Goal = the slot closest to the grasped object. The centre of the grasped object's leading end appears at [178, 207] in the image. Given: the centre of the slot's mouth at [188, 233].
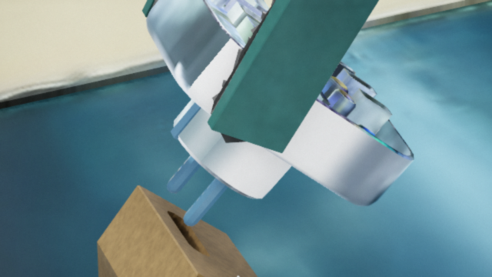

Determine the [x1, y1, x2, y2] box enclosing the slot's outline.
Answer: [167, 211, 209, 256]
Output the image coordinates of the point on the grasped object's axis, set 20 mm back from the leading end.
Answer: [219, 159]
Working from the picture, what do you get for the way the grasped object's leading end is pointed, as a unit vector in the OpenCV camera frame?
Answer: [-0.63, 0.74, 0.22]
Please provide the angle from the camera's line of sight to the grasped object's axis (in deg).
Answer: 74 deg
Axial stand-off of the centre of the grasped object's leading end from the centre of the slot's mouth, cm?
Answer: 0.4 cm
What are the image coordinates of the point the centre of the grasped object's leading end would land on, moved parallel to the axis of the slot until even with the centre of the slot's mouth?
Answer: [170, 217]
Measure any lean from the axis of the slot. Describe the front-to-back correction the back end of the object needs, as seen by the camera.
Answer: Leaning away from the camera
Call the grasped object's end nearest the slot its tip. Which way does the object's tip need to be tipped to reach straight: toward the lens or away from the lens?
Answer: Toward the lens, by 4°.
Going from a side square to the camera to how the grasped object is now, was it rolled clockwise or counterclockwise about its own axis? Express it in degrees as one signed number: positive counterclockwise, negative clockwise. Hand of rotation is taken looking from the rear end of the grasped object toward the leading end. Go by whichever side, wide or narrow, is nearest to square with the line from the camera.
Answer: 33
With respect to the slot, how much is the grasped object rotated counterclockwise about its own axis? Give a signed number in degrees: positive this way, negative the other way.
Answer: 2
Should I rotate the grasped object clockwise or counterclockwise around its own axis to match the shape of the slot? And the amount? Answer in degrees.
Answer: clockwise, 2 deg
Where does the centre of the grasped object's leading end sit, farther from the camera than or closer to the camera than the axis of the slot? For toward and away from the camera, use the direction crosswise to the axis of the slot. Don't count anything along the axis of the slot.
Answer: farther
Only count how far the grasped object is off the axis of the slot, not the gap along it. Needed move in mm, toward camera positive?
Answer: 4 mm
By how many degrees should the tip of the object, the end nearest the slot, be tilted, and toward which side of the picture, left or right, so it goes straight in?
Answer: 4° to the right
